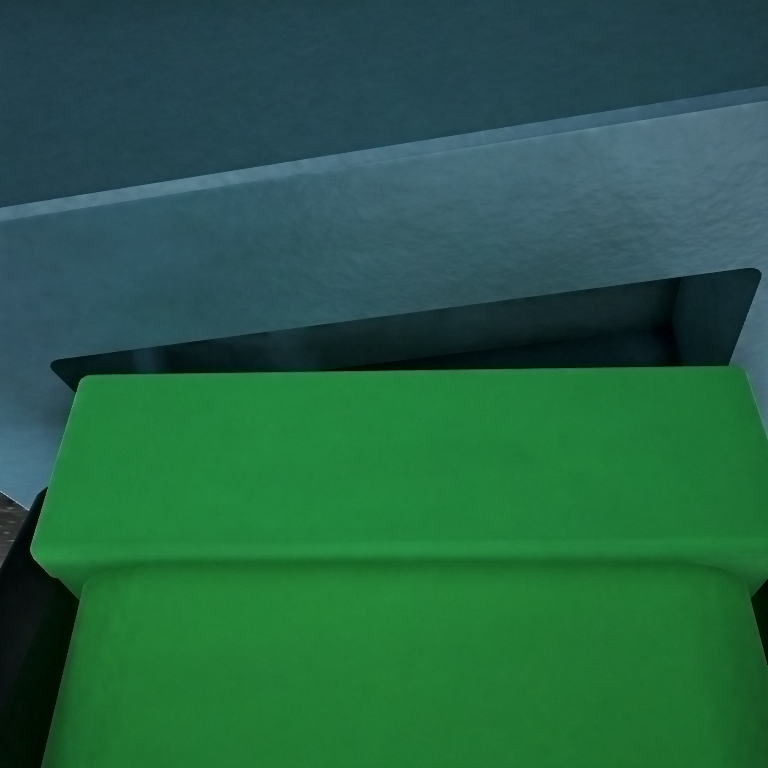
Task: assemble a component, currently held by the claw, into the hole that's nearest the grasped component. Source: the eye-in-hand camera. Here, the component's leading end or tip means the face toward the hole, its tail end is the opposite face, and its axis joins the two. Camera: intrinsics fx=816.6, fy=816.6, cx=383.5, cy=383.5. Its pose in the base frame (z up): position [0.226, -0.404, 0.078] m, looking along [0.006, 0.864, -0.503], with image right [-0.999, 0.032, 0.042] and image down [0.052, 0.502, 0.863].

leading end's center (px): (409,453)
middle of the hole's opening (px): (411,405)
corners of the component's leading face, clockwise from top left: (75,373), (750,364), (667,515), (161,519)
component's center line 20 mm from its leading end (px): (411,636)
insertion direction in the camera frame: [-0.04, -0.86, 0.50]
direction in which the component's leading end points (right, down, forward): [0.01, -0.82, 0.58]
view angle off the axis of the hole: 61°
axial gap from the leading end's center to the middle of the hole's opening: 4.9 mm
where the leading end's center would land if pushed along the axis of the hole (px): (407,414)

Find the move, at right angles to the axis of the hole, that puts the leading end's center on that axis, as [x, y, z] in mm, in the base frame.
[-0.4, -2.0, 0.0]

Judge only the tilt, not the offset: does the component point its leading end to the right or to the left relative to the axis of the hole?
right

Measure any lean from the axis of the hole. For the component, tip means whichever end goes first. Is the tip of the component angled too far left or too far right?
Too far right

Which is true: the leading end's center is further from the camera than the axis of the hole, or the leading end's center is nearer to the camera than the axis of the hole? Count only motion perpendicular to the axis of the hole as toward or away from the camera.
further

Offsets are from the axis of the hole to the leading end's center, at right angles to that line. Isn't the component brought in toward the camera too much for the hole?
No

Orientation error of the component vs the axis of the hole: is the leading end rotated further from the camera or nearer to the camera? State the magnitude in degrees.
5° further

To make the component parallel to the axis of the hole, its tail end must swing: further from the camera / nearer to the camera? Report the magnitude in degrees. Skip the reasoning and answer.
5° further

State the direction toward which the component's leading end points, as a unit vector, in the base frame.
[-0.05, 0.09, -0.99]

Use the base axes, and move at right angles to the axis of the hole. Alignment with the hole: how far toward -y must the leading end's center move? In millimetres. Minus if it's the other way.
2.0

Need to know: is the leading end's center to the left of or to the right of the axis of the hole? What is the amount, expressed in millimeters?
0.5 mm left

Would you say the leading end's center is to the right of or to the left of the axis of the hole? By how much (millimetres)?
0.5 mm left

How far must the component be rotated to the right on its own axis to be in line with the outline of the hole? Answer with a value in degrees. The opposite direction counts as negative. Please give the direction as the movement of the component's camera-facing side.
-8

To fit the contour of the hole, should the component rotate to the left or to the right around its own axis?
left

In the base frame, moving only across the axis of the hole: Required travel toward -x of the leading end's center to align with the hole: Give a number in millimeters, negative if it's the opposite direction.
0.4
